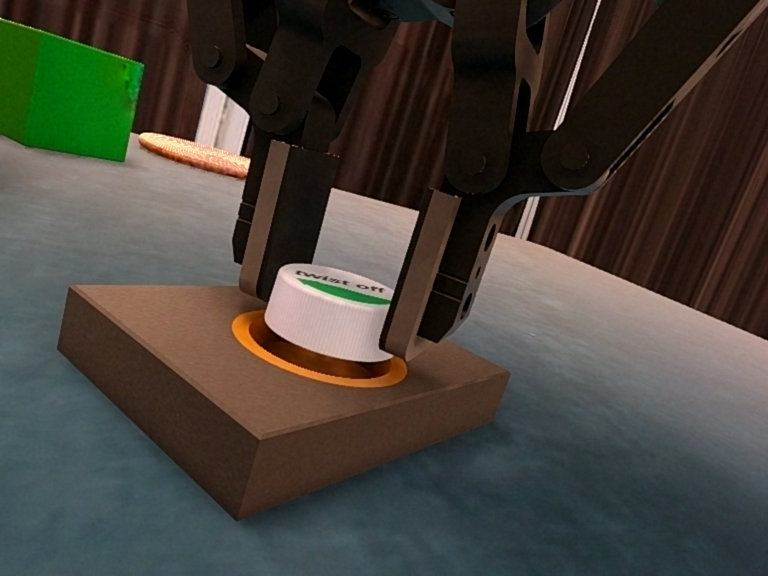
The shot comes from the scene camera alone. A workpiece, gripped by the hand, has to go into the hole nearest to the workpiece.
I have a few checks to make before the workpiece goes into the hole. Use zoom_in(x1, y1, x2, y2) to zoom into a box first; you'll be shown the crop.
zoom_in(200, 210, 470, 480)
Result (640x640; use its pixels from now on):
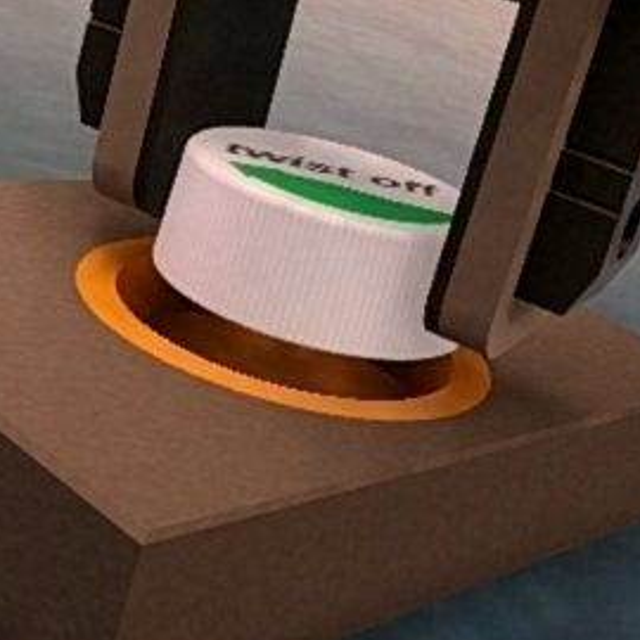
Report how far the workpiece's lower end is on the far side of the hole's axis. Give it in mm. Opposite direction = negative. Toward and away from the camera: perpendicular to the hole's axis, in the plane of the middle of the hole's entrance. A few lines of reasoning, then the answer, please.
Leading end at [311, 290], hole at [288, 319]
Gap along the axis ≈ 3.2 mm
Pushed straight in, it lands at [302, 318]
Its miss has a component of 4.9 px away from the camera
Scale that way ≈ 3.25 px/mm
Offset = 4.9 / 3.25 = 1.5 mm
=> 1.5
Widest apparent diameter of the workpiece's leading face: 323 px
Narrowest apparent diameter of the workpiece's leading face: 101 px
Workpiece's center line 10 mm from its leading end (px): [337, 199]
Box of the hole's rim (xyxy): [116, 250, 454, 400]
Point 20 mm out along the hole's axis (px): [343, 135]
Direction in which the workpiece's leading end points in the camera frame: [-0.28, 0.93, 0.22]
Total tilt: 1°
